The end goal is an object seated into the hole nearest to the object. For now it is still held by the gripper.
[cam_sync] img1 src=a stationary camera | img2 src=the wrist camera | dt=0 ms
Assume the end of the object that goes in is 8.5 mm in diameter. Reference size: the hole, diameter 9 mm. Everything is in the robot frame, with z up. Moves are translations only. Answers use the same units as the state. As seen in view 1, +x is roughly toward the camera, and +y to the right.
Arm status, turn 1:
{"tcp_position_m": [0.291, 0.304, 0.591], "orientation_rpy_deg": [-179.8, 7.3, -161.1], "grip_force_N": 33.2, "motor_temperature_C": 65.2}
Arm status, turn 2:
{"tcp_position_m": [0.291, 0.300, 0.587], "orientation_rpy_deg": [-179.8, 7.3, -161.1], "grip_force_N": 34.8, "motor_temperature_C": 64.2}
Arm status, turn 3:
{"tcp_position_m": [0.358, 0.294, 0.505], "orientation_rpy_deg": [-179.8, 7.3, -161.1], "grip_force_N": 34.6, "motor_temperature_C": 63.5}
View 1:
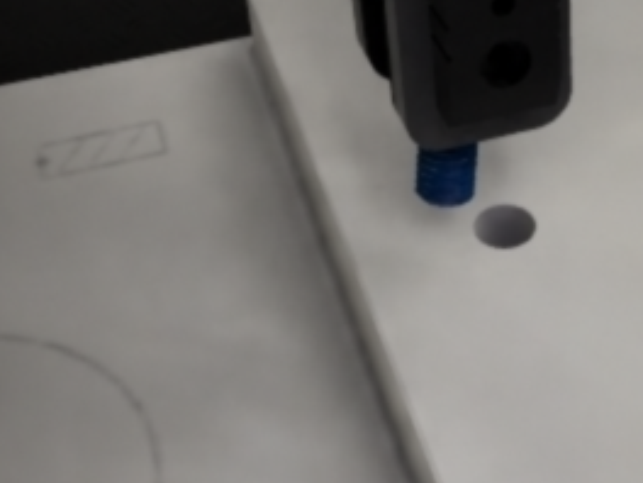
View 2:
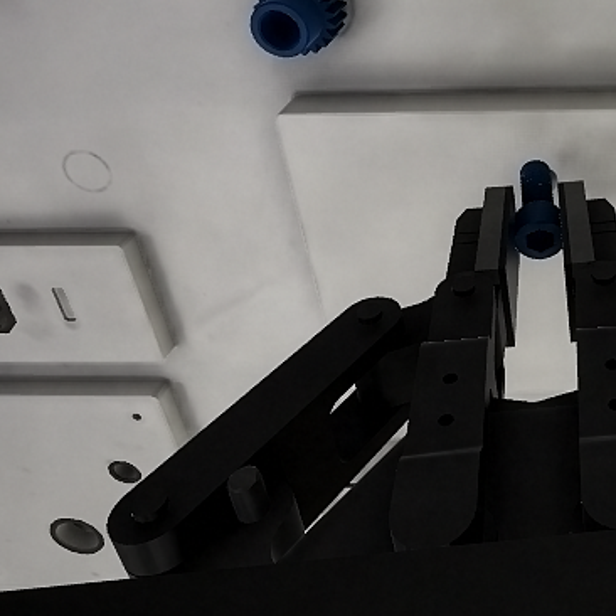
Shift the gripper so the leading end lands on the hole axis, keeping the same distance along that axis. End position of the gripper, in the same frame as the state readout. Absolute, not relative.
[0.355, 0.302, 0.505]
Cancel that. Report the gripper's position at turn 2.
[0.291, 0.300, 0.587]
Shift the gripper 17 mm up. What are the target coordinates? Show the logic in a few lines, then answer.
Now at [0.358, 0.294, 0.505]
Move by [0.000, 0.000, 0.017]
x: 0.358 + 0.000 = 0.358
y: 0.294 + 0.000 = 0.294
z: 0.505 + 0.017 = 0.522
=> [0.358, 0.294, 0.522]
